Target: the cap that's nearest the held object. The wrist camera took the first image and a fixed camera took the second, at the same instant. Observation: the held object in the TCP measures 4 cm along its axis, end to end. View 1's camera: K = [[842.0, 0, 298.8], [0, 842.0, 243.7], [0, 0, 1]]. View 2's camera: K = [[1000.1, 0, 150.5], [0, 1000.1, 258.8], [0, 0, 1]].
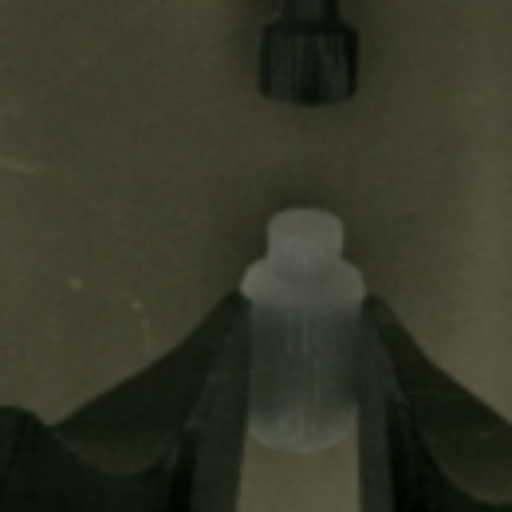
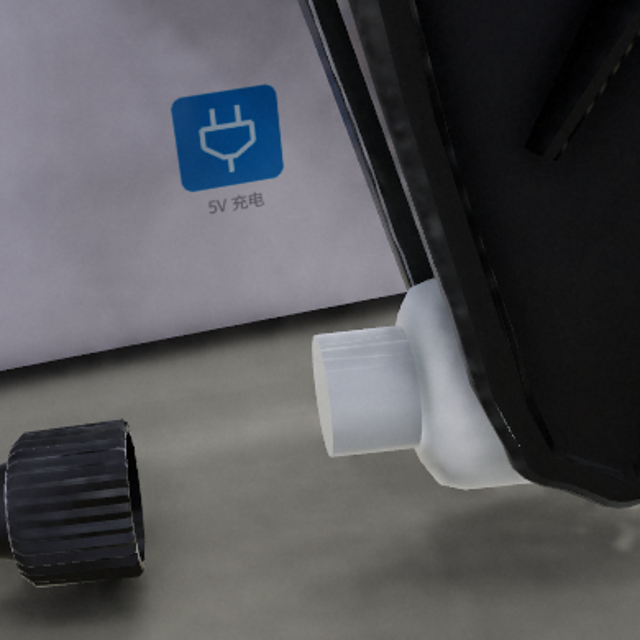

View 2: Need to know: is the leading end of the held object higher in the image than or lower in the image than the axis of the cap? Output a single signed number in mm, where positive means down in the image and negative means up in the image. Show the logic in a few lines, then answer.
Leading end at [322, 395], cap at [135, 495]
Gap along the axis ≈ 19.5 mm
Pushed straight in, it lands at [123, 420]
Its miss has a component of 75.6 px up in the image
Scale that way ≈ 10.29 px/mm
Offset = 75.6 / 10.29 = 7.3 mm
Final answer: -7.3

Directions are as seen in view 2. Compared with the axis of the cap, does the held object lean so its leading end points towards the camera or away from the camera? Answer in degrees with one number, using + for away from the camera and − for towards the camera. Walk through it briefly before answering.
If it were straight, the held object would be seen about 96° from end-on
It's seen about 96° from end-on
Its tail end leans 96 - 96 = 0°
Final answer: 0

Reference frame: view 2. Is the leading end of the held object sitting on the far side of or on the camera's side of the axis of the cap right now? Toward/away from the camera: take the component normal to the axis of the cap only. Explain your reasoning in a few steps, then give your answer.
View 2: leading end at [322, 395], cap at [135, 495]
View 1: leading end at [306, 223], cap at [307, 93]
Let g be the gap along the axis, d the offset away from view 2's camera, and s the offset downward in view 2
s ≈ -7.3 mm
In view 2 it looks 19.1 mm out along the axis: 1.0 g + 0.09 d = 19.1
In view 1 it looks 0.4 mm across the axis (right is positive): 0.9 d - 0.45 s = 0.4
Solving: g = 19.4 mm, d = -3.2 mm
Final answer: Camera's side
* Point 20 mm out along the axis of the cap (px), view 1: [304, 207]
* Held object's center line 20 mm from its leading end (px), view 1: [301, 328]
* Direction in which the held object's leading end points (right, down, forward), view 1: [0.03, -0.90, -0.44]
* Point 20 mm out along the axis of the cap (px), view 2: [335, 470]
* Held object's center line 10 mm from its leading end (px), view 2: [425, 384]
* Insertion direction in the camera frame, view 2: [-0.99, 0.13, 0.04]
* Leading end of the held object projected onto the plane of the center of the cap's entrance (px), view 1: [309, 107]
